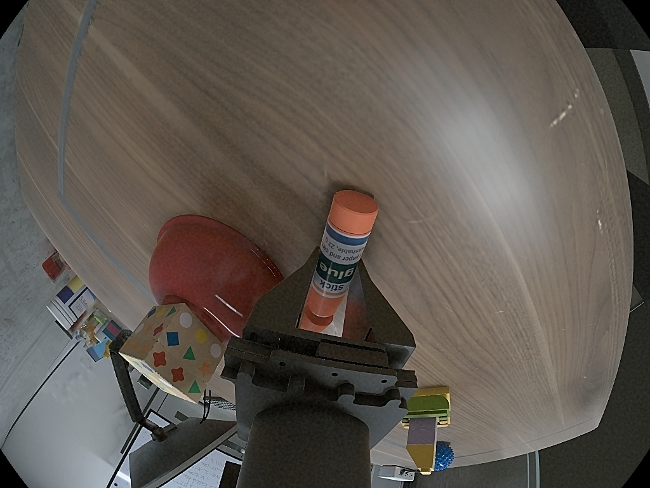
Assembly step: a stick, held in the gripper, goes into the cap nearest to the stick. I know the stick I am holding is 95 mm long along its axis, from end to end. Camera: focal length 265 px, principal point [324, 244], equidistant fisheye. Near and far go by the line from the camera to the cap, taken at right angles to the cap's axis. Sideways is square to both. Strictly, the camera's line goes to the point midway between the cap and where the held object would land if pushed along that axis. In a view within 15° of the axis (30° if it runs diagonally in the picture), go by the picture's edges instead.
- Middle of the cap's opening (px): [319, 311]
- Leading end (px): [322, 306]
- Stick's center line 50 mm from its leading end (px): [337, 260]
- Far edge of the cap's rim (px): [326, 303]
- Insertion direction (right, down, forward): [-0.45, 0.65, 0.61]
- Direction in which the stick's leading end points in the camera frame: [-0.21, 0.76, 0.62]
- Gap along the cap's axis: 4.8 mm
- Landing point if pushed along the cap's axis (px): [319, 309]
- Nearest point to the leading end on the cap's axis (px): [321, 308]
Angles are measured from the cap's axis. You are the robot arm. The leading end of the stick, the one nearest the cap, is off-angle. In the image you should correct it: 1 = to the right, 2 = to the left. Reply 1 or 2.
2
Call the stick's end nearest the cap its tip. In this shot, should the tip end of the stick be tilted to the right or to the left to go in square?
It should be tilted to the left.
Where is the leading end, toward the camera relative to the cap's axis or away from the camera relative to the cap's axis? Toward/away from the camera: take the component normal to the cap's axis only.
Away
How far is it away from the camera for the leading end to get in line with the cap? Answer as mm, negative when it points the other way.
-1.5
